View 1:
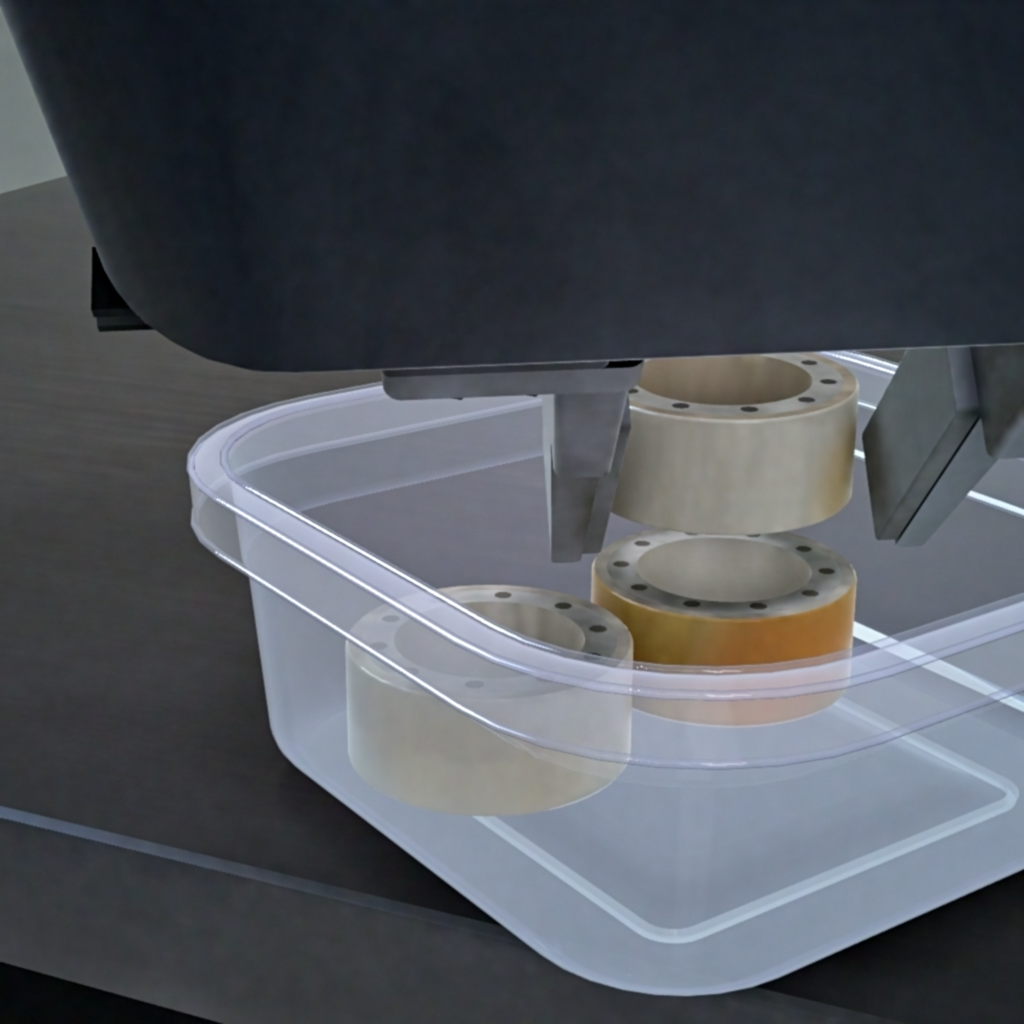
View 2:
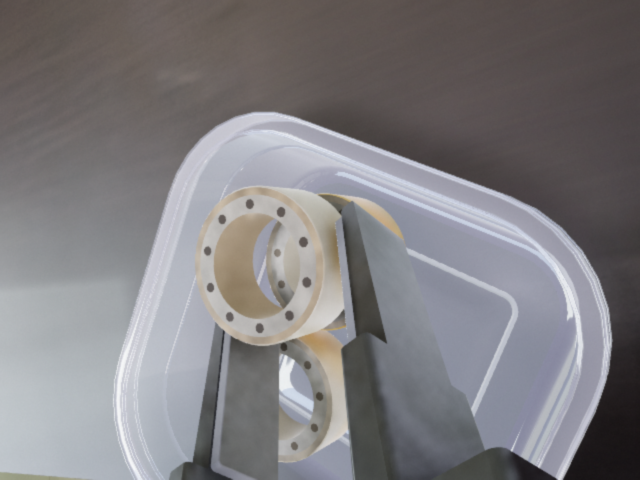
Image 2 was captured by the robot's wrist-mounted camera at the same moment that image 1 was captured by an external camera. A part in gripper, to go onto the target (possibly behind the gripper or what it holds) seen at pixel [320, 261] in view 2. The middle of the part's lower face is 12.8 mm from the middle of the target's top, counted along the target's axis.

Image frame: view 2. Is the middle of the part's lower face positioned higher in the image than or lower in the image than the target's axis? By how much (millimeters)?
Higher, 0.4 mm
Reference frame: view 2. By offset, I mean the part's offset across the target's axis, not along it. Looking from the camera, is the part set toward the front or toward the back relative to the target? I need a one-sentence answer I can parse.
It is set toward the back.
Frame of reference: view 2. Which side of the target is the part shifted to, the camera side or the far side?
The far side, 1.8 mm.
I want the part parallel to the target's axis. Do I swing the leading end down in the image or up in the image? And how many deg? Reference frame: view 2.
Down, 1°
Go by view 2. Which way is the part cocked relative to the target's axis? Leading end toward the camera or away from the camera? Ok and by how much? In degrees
Away, 1°
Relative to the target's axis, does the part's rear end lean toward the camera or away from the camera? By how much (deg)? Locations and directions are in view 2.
Toward, 1°
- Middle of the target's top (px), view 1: [723, 567]
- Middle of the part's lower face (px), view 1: [717, 487]
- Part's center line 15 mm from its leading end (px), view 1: [720, 394]
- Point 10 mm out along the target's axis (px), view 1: [726, 507]
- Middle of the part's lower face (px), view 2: [292, 262]
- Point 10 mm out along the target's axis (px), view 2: [303, 263]
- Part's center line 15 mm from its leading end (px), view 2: [261, 265]
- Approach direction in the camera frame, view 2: [0.51, 0.00, 0.86]
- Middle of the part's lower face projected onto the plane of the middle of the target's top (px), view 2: [315, 260]
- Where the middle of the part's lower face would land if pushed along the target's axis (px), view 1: [713, 564]
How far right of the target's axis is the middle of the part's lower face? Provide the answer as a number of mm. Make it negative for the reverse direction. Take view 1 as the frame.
-1.5
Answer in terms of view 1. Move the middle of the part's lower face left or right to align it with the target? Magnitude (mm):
Right, 1.5 mm
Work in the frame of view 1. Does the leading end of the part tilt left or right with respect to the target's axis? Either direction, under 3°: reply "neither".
neither
